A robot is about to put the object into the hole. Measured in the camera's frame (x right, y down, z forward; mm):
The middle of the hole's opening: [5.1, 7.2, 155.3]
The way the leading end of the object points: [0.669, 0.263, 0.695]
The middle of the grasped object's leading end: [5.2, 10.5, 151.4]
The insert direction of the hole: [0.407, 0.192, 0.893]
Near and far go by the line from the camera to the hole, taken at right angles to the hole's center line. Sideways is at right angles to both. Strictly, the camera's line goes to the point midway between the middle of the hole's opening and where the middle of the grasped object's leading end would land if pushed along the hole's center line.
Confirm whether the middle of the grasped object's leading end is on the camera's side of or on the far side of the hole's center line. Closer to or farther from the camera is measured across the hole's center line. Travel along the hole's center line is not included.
camera's side
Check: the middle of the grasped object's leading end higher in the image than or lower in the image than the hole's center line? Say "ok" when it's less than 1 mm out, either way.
lower
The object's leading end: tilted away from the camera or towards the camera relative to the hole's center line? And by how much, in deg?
towards, 19°
